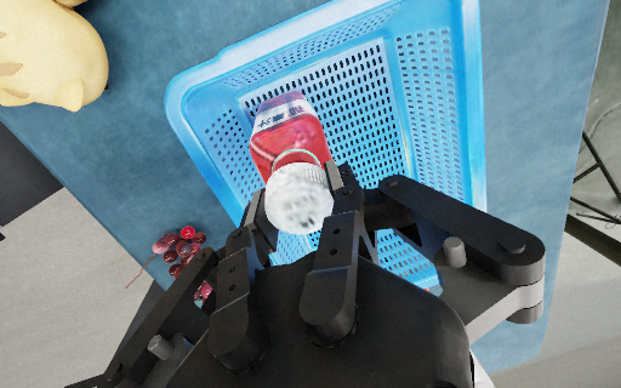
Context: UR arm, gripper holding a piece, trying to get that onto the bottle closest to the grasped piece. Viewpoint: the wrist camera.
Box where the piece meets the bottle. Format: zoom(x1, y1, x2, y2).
zoom(240, 120, 370, 250)
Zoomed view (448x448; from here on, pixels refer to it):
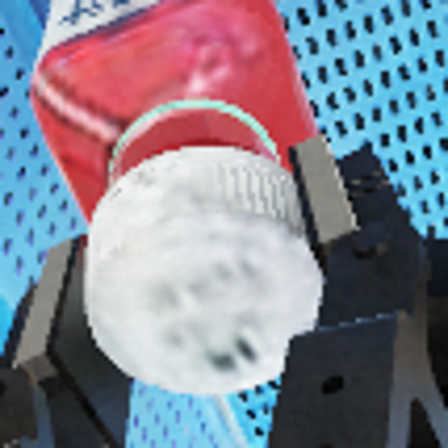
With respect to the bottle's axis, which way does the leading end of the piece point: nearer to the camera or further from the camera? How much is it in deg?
Nearer, 8.7°
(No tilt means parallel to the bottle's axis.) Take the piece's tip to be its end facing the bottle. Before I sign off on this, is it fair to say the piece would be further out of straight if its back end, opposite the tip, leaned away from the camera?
Yes
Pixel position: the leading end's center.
(206, 247)
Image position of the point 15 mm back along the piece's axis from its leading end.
(211, 304)
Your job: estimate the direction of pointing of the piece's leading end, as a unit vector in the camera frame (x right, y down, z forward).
[-0.09, -0.61, 0.79]
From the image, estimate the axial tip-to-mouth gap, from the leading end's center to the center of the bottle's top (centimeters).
1.31 cm
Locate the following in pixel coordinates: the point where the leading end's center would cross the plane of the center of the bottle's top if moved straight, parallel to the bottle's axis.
(200, 213)
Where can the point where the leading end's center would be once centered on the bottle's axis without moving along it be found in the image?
(208, 258)
